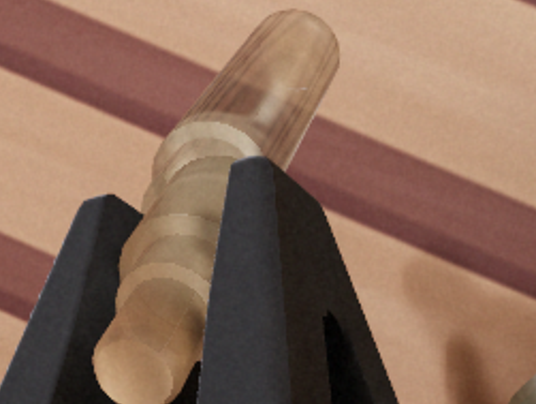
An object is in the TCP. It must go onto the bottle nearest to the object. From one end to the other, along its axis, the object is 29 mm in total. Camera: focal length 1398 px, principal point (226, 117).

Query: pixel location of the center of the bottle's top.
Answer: (189, 214)
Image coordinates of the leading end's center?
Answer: (226, 218)
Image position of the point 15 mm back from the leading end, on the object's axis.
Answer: (182, 291)
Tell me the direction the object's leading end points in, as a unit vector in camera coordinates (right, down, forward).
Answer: [0.27, -0.39, 0.88]
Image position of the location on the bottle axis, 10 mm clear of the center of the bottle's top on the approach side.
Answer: (164, 251)
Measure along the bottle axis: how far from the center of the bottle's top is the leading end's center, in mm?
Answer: 4.0 mm
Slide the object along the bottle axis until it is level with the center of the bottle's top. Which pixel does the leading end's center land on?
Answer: (234, 204)
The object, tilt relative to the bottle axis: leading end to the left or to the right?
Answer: right
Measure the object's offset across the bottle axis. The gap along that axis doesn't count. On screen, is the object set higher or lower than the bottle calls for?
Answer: higher
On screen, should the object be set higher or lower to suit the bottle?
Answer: lower
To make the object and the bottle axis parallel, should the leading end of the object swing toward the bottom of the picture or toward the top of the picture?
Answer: down
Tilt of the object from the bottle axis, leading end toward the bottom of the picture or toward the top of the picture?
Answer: up
